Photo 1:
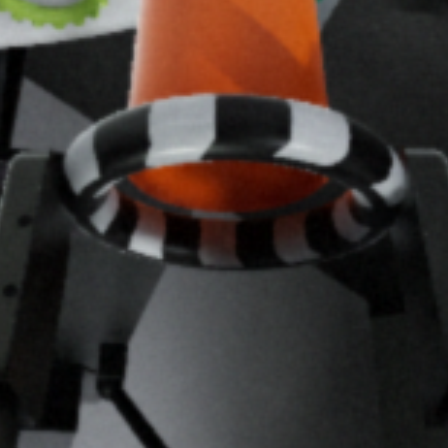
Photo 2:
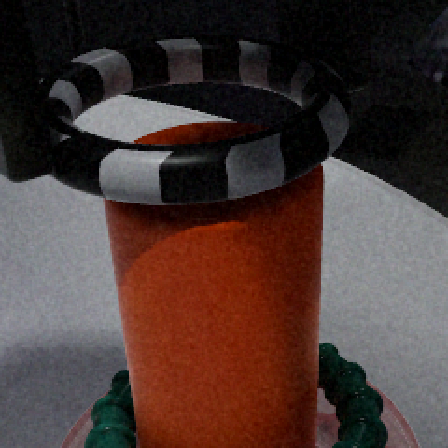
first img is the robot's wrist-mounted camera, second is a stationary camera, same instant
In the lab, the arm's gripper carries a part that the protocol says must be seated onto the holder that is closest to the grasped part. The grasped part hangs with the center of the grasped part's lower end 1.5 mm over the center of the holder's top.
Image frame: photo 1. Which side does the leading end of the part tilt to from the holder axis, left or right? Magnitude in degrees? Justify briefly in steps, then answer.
Leading end at (228, 167)
10 mm back along its center line: (228, 221)
If it were straight, that would be at (229, 221)
The difference has a component of 0.4 px left
At about 5.81 px/mm, that's 0.4 / 5.81 = 0.1 mm
Its back end leans asin(0.1 / 10) = 1° that way, so its leading end points right
Final answer: 1° right
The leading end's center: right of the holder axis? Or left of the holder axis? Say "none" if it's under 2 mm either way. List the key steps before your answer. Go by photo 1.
Leading end at (228, 167), holder at (228, 180)
Gap along the axis ≈ 1.5 mm
Pushed straight on, it lands at (228, 159)
Its miss has a component of 0.4 px right
Scale that way ≈ 5.36 px/mm
Offset = 0.4 / 5.36 = 0.1 mm
Final answer: none
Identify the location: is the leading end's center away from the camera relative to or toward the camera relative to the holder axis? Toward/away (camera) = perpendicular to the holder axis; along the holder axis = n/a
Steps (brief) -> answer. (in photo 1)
Photo 1: leading end at (228, 167), holder at (228, 180)
Photo 2: leading end at (189, 135), holder at (213, 160)
Let g be the gap along the axis, d the offset away from photo 1's camera, and s the offset to the right in photo 1
s ≈ 0.1 mm
In photo 1 it looks -2.2 mm out along the axis: 0.92 g + 0.4 d = -2.2
In photo 2 it looks 5.0 mm out along the axis: 0.89 g - 0.4 d + 0.21 s = 5.0
Solving: g = 1.5 mm, d = -9.0 mm
Final answer: Toward
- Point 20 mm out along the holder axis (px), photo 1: (229, 287)
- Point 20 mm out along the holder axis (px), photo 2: (207, 57)
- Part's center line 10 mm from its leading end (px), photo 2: (185, 85)
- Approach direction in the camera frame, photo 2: [-0.02, 0.86, 0.51]
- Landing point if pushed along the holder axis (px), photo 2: (189, 142)
